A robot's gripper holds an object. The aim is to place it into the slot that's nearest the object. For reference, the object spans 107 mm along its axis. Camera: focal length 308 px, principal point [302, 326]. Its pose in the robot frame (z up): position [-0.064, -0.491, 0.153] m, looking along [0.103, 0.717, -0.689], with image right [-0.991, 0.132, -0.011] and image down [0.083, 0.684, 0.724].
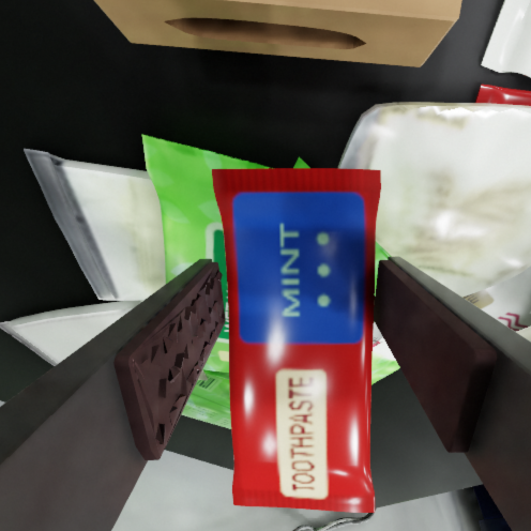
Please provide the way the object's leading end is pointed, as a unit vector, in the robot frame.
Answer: [-0.07, -0.76, -0.65]
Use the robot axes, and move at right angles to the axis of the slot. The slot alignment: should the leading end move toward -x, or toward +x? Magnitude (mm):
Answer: 9 mm +x
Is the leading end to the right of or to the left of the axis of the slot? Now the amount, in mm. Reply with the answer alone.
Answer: 9 mm right
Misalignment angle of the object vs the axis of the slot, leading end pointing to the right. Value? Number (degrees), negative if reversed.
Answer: -4
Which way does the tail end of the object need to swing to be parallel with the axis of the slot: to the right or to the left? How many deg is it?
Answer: 4 degrees left
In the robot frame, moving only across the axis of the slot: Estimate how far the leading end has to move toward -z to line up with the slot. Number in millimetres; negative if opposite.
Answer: 0
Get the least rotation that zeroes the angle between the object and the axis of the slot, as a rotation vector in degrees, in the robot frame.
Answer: [-10, 4, -4]
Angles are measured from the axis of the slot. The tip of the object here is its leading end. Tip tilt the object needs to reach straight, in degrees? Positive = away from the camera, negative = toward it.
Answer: -11°
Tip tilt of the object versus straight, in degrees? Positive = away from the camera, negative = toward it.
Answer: +11°
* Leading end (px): [297, 168]
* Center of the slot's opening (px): [267, 33]
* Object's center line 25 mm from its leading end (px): [299, 258]
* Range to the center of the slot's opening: 10.9 cm
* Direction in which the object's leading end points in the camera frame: [-0.03, -0.99, -0.11]
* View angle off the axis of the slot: 64 degrees
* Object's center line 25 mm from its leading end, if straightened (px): [292, 258]
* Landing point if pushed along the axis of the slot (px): [303, 35]
